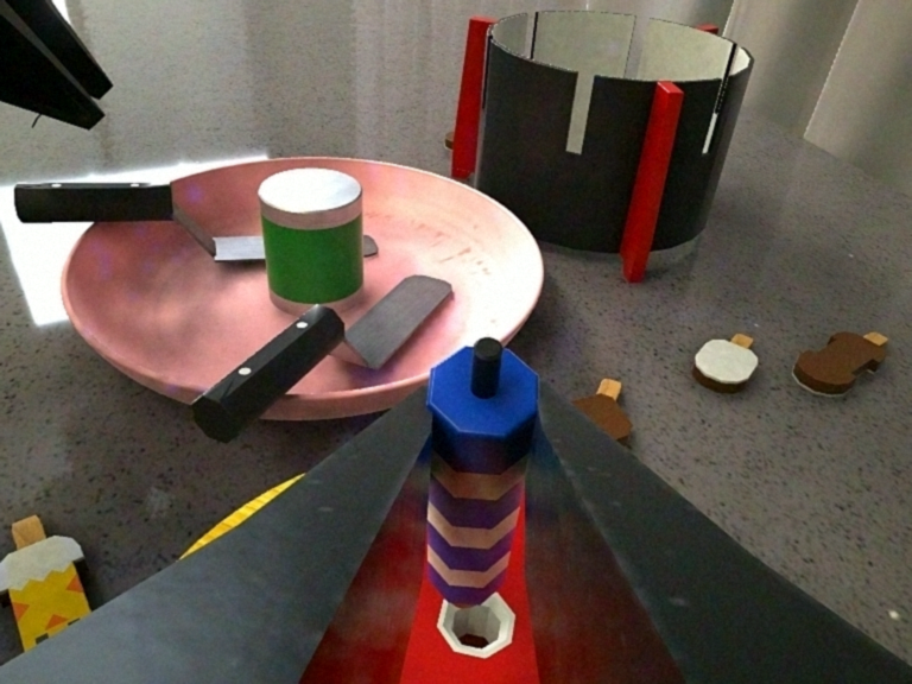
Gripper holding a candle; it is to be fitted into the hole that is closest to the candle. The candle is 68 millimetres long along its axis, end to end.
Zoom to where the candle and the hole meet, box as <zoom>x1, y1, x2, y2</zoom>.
<zoom>280, 344, 620, 684</zoom>
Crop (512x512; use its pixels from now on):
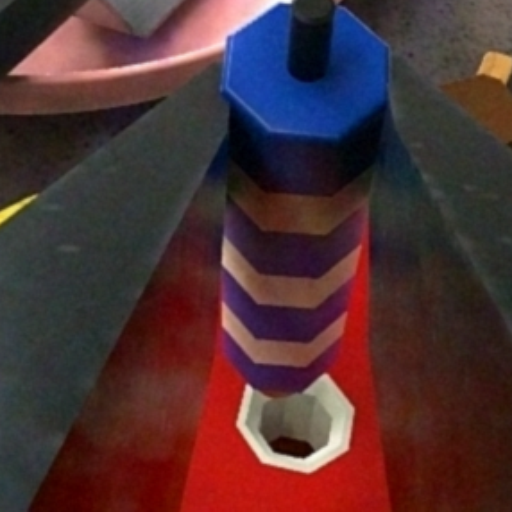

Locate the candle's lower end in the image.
[276, 374]

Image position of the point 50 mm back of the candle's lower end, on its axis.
[299, 145]

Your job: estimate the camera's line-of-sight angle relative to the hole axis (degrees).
33°

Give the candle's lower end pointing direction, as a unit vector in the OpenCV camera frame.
[-0.03, 0.63, 0.78]

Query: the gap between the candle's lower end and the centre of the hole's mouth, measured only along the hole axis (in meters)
0.0141 m

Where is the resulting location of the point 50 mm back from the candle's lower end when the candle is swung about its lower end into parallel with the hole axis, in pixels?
[316, 31]

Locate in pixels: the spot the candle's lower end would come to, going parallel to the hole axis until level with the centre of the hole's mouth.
[269, 443]

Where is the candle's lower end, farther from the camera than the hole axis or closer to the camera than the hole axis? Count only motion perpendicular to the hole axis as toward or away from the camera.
closer

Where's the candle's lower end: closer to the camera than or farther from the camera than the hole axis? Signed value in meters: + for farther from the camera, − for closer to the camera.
-0.0041

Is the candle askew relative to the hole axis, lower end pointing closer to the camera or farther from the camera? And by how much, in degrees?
farther, 15°

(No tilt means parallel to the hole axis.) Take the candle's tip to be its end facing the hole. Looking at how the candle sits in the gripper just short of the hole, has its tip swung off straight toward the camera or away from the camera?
Its tip has swung 15° away from the camera.
